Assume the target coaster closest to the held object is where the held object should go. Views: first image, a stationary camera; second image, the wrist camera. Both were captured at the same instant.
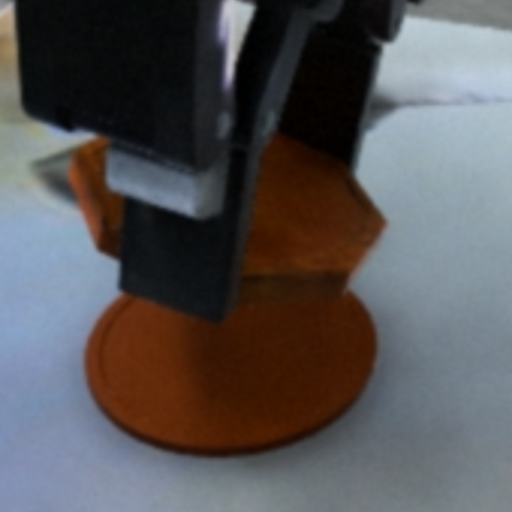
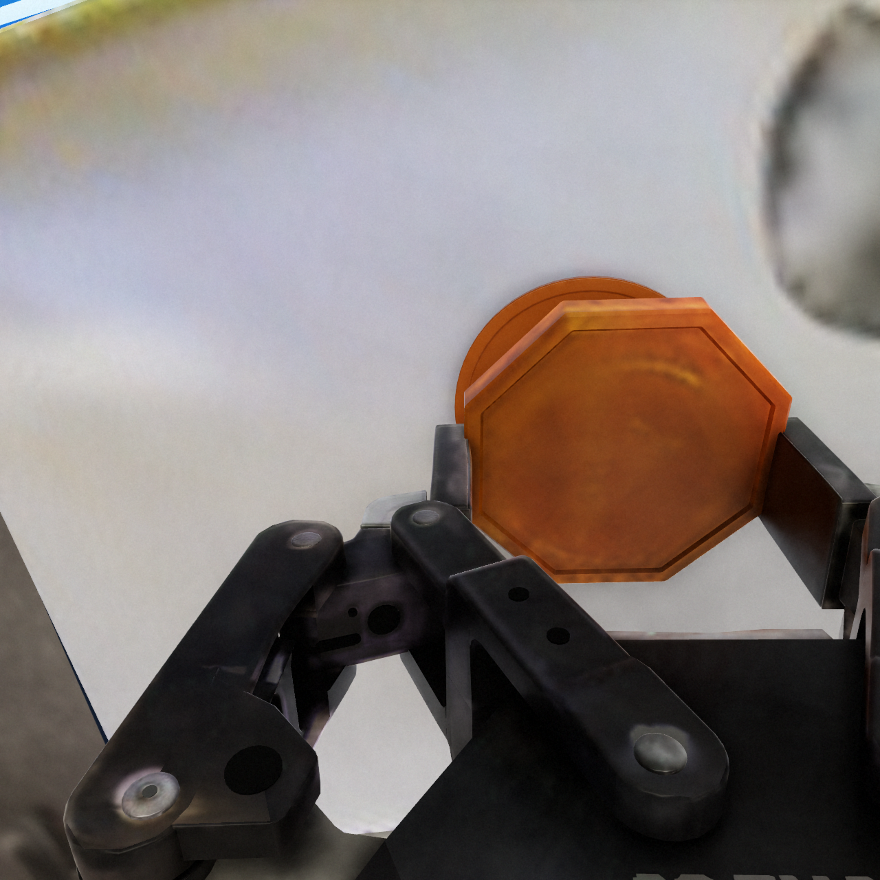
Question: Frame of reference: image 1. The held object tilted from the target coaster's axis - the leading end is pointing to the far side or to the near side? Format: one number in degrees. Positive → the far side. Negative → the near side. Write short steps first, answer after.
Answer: If it were straight, the held object would be seen about 55° from end-on
It's seen about 57° from end-on
Its back end leans 57 - 55 = 2° to the far side, so its leading end points to the near side
So: -2
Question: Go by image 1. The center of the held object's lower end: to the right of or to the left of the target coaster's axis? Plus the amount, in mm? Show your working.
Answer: Leading end at (232, 213), target coaster at (239, 339)
Gap along the axis ≈ 33.2 mm
Pushed straight on, it lands at (232, 323)
Its miss has a component of 6.6 px left
Scale that way ≈ 4.35 px/mm
Offset = 6.6 / 4.35 = 1.5 mm
So: 1.5 mm left
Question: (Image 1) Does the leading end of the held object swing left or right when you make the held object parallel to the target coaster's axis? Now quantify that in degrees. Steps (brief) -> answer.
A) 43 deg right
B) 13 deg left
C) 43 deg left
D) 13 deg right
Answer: Leading end at (232, 213)
10 mm back along its center line: (243, 177)
If it were straight, that would be at (232, 176)
The difference has a component of 10.6 px right
At about 4.76 px/mm, that's 10.6 / 4.76 = 2.2 mm
Its back end leans asin(2.2 / 10) = 13° that way, so its leading end points left
So: D
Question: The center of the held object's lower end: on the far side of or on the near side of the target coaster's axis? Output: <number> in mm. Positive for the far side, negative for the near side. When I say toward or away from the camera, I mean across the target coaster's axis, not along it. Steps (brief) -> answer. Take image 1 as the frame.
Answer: Image 1: leading end at (232, 213), target coaster at (239, 339)
Image 2: leading end at (614, 443), target coaster at (586, 412)
Let g be the gap along the axis, d the offset away from image 1's camera, and s the offset to the right in image 1
s ≈ -1.5 mm
In image 1 it looks 28.4 mm out along the axis: 0.74 g + 0.68 d = 28.4
In image 2 it looks 5.0 mm across the axis (right is positive): 0.95 d + 0.32 s = 5.0
Solving: g = 33.1 mm, d = 5.8 mm
So: +5.8
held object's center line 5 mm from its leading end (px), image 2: (619, 455)
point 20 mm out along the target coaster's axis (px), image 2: (589, 439)
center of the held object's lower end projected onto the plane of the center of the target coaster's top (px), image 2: (606, 397)
